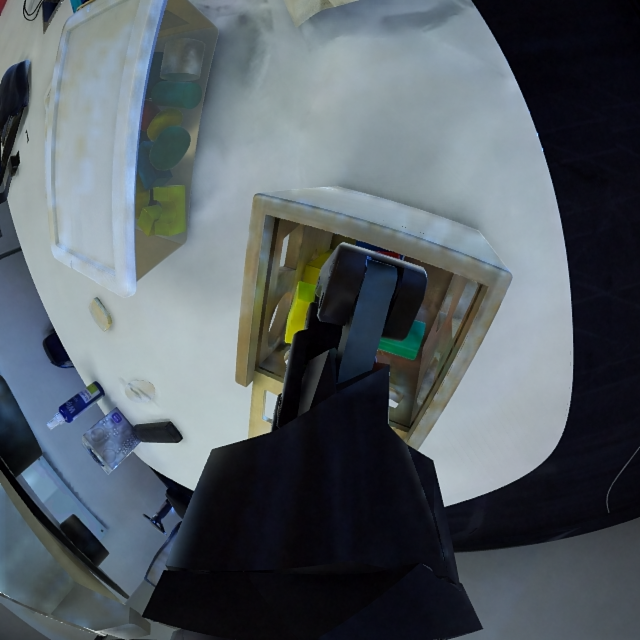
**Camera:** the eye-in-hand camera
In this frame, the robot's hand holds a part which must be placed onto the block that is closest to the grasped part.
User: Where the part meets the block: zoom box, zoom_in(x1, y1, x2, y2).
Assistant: zoom_in(280, 210, 440, 370)
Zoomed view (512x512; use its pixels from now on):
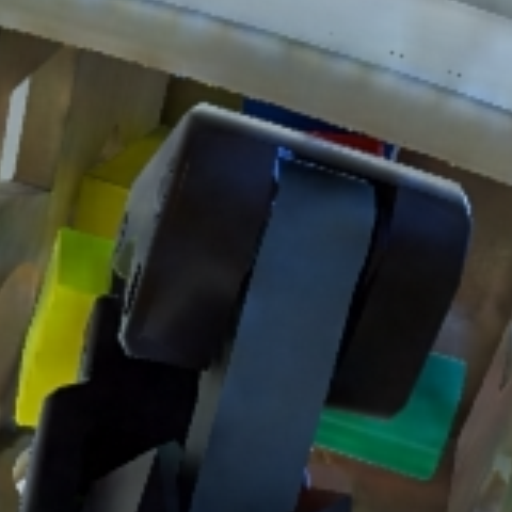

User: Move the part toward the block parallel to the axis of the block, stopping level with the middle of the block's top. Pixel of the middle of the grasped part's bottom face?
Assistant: x=179, y=238

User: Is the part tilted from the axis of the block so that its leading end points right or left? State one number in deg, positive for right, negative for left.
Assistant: -23

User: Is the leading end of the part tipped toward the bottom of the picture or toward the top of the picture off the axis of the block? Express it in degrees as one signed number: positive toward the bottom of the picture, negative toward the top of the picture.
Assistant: -1

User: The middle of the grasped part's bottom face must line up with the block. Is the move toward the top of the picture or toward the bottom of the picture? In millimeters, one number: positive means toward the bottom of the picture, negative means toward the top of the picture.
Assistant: +3

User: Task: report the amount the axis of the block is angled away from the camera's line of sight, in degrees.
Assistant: 29°

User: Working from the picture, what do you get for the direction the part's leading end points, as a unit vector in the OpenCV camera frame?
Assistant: [-0.04, -0.46, 0.89]

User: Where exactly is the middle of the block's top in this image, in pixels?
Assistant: x=123, y=242

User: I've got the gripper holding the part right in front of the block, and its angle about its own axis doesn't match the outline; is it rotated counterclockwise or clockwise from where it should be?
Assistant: It's rotated 6° clockwise from where it should be.

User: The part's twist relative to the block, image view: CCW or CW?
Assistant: CW

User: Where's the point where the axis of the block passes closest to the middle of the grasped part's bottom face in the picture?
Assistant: x=45, y=311

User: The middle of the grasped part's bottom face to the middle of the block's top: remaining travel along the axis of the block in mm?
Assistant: 47 mm

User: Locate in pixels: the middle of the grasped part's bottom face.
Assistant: x=109, y=308

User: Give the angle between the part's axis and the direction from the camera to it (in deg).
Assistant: 25°

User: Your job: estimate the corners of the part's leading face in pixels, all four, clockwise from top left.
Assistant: x=60, y=225, x=200, y=264, x=155, y=386, x=22, y=352
